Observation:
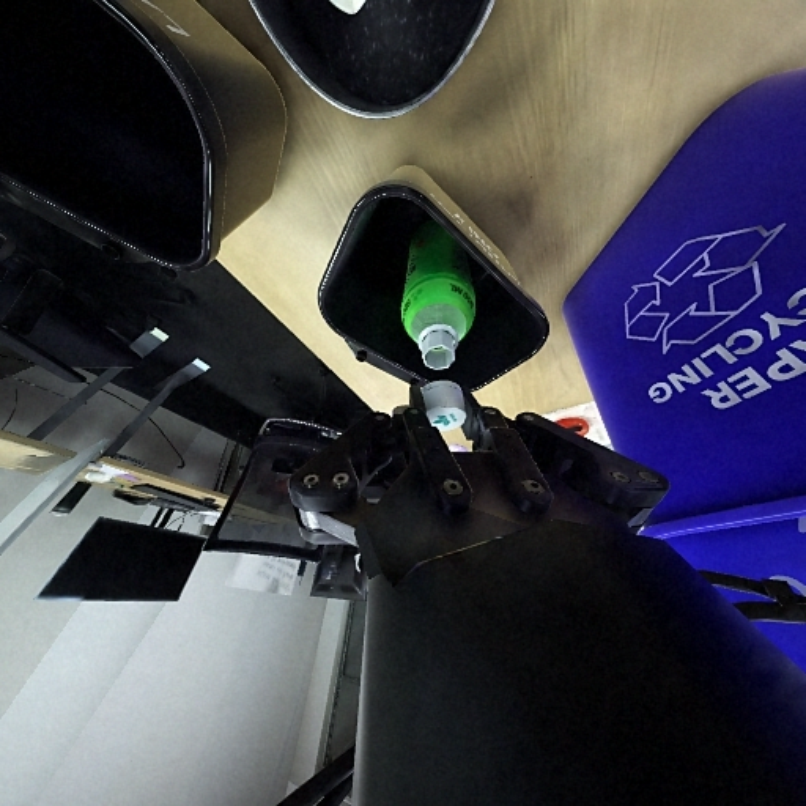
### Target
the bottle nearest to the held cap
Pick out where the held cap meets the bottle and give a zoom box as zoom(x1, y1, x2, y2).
zoom(370, 310, 530, 470)
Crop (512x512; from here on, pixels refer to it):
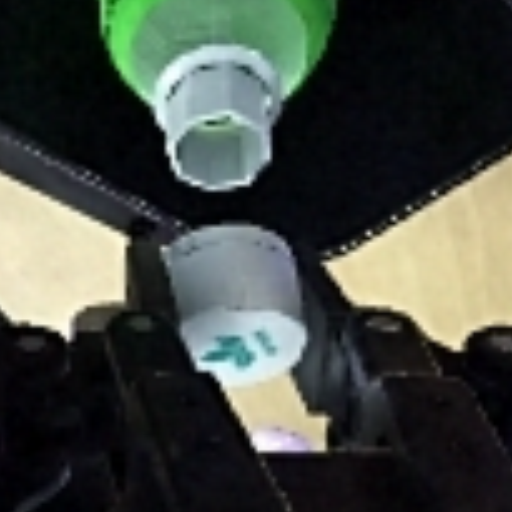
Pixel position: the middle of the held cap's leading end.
(221, 269)
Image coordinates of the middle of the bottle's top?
(218, 153)
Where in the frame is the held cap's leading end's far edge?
(222, 309)
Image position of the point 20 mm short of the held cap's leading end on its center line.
(233, 348)
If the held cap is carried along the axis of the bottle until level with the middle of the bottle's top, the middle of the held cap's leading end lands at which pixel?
(220, 169)
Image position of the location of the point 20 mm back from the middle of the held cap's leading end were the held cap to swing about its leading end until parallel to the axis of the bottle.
(223, 347)
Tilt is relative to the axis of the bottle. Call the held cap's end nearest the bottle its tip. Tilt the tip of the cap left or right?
Right
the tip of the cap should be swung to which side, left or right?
right
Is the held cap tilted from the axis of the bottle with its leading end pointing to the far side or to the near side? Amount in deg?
near side, 2°
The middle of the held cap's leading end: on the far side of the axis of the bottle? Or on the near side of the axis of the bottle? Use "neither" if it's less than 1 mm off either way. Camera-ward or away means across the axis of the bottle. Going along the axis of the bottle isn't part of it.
far side
